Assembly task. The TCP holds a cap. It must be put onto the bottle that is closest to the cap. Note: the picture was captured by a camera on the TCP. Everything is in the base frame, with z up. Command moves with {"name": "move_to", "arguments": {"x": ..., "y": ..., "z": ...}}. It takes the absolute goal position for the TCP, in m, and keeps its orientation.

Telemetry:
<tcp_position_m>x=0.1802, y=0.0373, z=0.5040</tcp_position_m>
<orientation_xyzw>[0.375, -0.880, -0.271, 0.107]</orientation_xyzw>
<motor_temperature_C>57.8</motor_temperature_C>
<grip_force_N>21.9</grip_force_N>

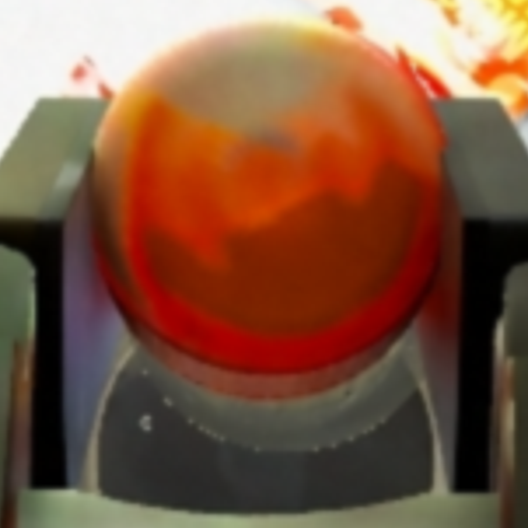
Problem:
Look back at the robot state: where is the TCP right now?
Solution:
x=0.1802, y=0.0373, z=0.5040
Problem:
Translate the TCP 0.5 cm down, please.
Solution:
{"name": "move_to", "arguments": {"x": 0.1802, "y": 0.0373, "z": 0.4990}}
